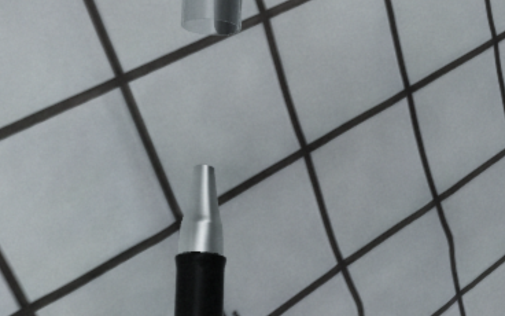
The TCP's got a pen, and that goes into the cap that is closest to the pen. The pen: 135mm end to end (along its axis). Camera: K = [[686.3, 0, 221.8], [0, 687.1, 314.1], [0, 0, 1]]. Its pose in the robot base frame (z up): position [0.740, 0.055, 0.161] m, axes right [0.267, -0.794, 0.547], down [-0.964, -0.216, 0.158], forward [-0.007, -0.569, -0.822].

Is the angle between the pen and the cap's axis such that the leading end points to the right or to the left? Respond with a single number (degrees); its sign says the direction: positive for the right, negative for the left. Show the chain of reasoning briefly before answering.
Leading end at (203, 166)
20 mm back along its center line: (199, 284)
If it were straight, that would be at (197, 284)
The difference has a component of 1.9 px to the right
At about 5.9 px/mm, that's 1.9 / 5.9 = 0.3 mm
Its back end leans asin(0.3 / 20) = 1° that way, so its leading end points to the left
So: -1
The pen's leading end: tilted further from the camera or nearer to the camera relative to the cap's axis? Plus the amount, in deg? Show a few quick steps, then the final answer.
If it were straight, the pen would be seen about 86° from end-on
It's seen about 74° from end-on
Its back end leans 86 - 74 = 12° nearer to the camera, so its leading end points further from the camera
So: Further, 12 degrees
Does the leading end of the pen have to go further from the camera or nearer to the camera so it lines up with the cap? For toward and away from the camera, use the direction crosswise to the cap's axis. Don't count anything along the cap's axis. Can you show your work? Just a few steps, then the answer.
Leading end at (203, 166), cap at (210, 27)
Gap along the axis ≈ 21.9 mm
Pushed straight in, it lands at (210, 30)
Its miss has a component of 2.7 px further from the camera
Scale that way ≈ 1.63 px/mm
Offset = 2.7 / 1.63 = 1.7 mm
So: Nearer
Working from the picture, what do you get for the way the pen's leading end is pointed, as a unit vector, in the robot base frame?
[0.97, 0.15, -0.20]
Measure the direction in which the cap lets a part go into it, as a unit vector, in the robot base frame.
[0.97, 0.25, -0.01]
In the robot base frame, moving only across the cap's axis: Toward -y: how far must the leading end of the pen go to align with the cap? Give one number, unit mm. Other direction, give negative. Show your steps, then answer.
Move to the right ≈ 0.0 mm, along [0.22, -0.82, 0.52]
Move further from the camera ≈ -1.6 mm, along [0.13, -0.51, -0.85]
y: 0.0 × -0.82 + -1.6 × -0.51 = 0.8 mm
So: -0.8
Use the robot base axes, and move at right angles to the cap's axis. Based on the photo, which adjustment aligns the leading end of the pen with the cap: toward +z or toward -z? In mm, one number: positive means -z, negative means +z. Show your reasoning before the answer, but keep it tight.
Move to the right ≈ 0.0 mm, along [0.22, -0.82, 0.52]
Move further from the camera ≈ -1.6 mm, along [0.13, -0.51, -0.85]
z: 0.0 × 0.52 + -1.6 × -0.85 = 1.4 mm
So: -1.4
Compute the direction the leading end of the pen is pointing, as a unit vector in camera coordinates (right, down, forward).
[0.03, -1.00, 0.07]
